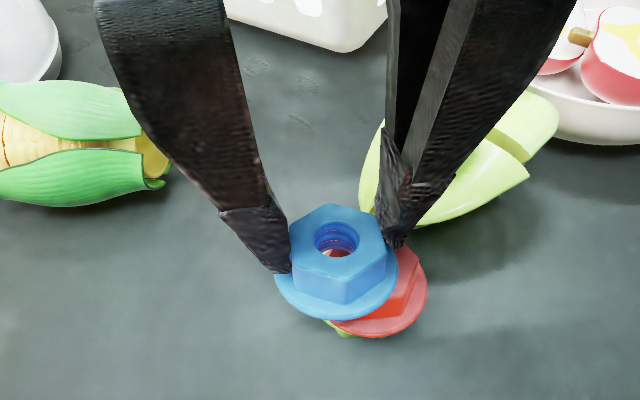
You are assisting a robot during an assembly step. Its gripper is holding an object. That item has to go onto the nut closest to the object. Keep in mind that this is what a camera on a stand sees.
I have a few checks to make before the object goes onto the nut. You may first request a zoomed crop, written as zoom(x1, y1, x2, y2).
zoom(180, 120, 460, 400)
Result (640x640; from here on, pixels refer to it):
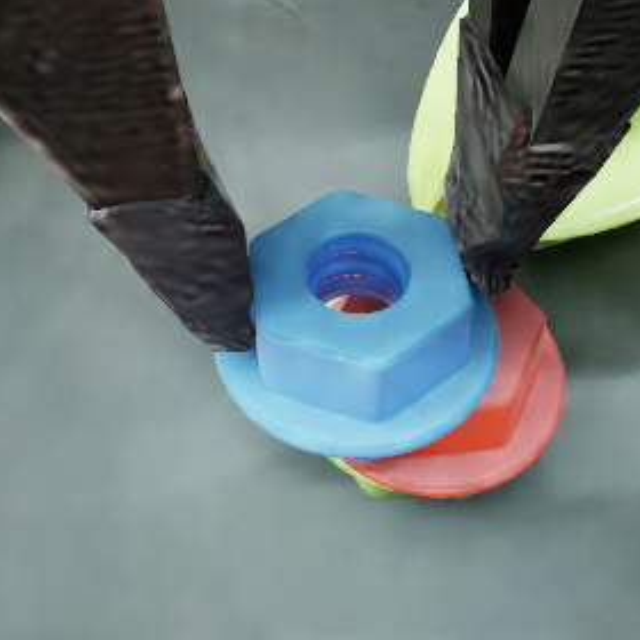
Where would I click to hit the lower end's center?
(356, 340)
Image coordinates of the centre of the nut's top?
(439, 324)
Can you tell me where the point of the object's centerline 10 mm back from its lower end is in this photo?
(357, 288)
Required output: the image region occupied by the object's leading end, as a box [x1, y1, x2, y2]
[215, 236, 498, 463]
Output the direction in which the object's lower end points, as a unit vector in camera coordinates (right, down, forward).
[0.01, 0.70, 0.71]
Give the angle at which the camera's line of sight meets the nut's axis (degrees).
35°
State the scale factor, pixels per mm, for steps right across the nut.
8.0
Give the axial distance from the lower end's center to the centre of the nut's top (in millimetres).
1 mm
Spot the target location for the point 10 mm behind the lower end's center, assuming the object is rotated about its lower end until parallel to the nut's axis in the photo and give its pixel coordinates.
(356, 292)
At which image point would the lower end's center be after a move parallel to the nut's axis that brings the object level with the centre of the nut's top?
(356, 347)
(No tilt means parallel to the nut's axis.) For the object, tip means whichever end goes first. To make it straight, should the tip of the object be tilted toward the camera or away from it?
The tip should be tilted 4° away from the camera.
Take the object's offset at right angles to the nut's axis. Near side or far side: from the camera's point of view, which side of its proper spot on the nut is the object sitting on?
Near side
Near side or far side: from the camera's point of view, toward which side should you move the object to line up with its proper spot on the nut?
Far side
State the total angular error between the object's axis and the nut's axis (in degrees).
4°
